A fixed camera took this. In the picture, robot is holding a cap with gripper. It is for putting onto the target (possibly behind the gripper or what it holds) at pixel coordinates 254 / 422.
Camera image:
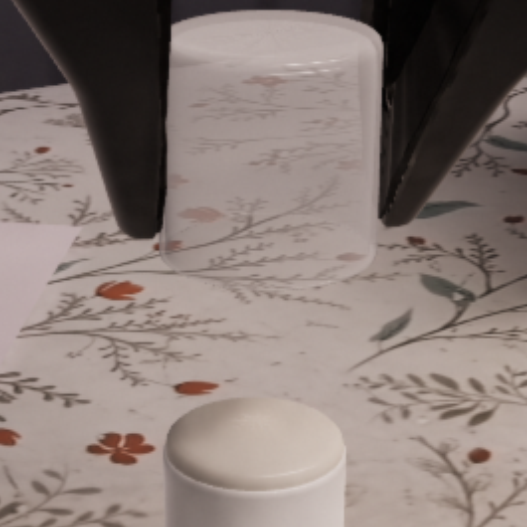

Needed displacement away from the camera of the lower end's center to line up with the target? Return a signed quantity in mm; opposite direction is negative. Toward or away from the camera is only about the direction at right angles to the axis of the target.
-0.9
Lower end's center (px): (267, 250)
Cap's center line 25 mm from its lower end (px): (270, 36)
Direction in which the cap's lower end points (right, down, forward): [0.00, 0.86, 0.51]
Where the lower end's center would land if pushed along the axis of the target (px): (266, 419)
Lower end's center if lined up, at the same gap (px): (255, 252)
